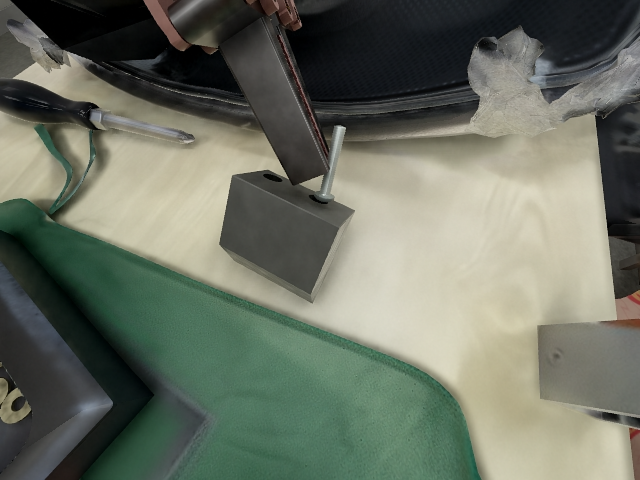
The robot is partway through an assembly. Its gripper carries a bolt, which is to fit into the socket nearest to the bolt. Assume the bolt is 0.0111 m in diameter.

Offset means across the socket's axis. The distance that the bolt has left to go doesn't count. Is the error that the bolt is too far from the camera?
No
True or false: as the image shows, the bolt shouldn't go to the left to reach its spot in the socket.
False
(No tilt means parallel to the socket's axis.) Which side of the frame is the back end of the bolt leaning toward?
Left
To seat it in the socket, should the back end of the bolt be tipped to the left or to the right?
right
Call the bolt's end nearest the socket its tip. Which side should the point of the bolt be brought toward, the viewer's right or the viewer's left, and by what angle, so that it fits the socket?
The viewer's left, 7°
